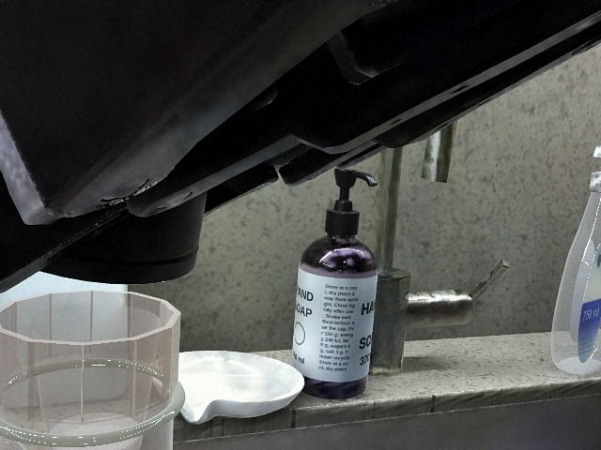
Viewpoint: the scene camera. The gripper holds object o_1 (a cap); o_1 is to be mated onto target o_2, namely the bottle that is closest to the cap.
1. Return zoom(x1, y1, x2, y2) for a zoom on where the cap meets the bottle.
zoom(0, 140, 310, 450)
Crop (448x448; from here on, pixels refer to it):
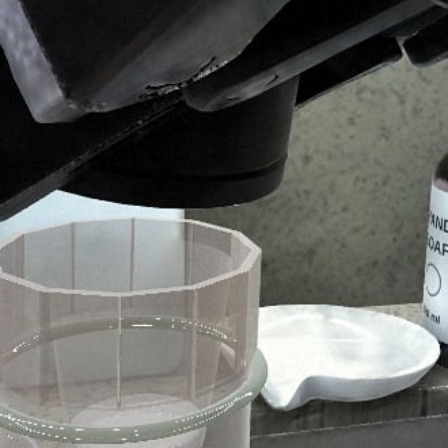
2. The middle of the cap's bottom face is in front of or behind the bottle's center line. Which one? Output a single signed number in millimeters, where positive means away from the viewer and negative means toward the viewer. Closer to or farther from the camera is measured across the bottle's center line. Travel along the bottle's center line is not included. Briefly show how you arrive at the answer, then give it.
Bottom at (131, 148), bottle at (127, 250)
Gap along the axis ≈ 14.1 mm
Pushed straight on, it lands at (129, 249)
Its miss has a component of 1.3 px away from the viewer
Scale that way ≈ 2.21 px/mm
Offset = 1.3 / 2.21 = 0.6 mm
Answer: 0.6
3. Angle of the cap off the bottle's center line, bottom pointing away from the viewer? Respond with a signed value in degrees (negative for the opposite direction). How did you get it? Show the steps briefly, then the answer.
If it were straight, the cap would be seen about 79° from end-on
It's seen about 71° from end-on
Its top leans 79 - 71 = 8° toward the viewer, so its bottom points away from the viewer
Answer: 8
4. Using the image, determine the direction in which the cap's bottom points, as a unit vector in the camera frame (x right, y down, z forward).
[-0.25, 0.94, 0.24]
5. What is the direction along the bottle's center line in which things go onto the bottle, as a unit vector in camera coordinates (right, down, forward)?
[-0.07, 0.98, 0.16]
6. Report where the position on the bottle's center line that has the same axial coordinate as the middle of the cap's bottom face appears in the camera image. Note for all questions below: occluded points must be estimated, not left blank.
(129, 148)
